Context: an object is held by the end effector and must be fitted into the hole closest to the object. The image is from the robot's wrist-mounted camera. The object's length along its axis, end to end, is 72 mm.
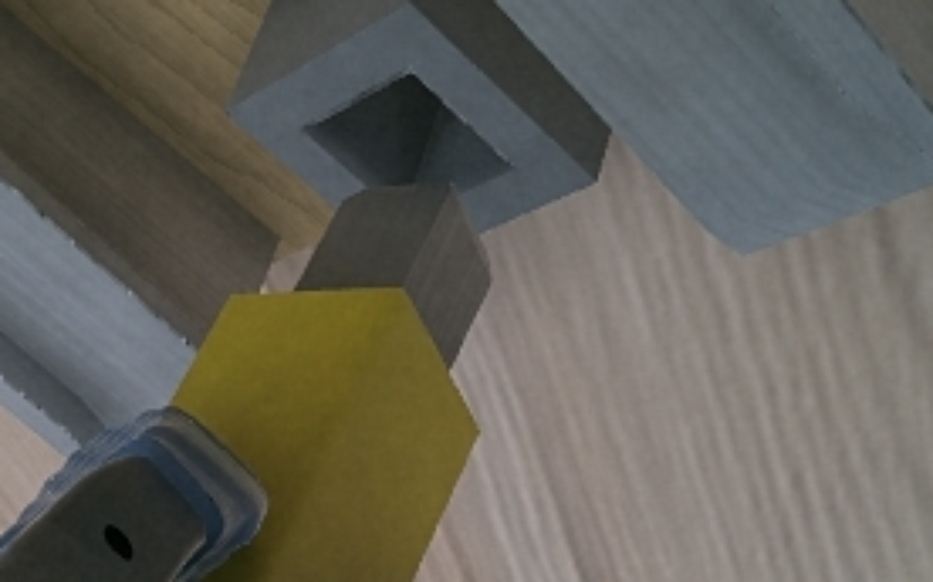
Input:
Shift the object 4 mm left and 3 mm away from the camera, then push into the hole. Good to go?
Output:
No. Swing the object's tail end 6.5 degrees right, pivoting on its leading end. Turn it 19.2 degrees counterclockwise, as seen from its tail end. Then make that move, and push it straight in.
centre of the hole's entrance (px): (406,147)
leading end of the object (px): (427,220)
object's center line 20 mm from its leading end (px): (351,369)
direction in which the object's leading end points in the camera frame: [0.41, -0.76, 0.51]
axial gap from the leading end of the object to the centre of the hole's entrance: 11 mm
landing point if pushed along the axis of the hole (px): (453,142)
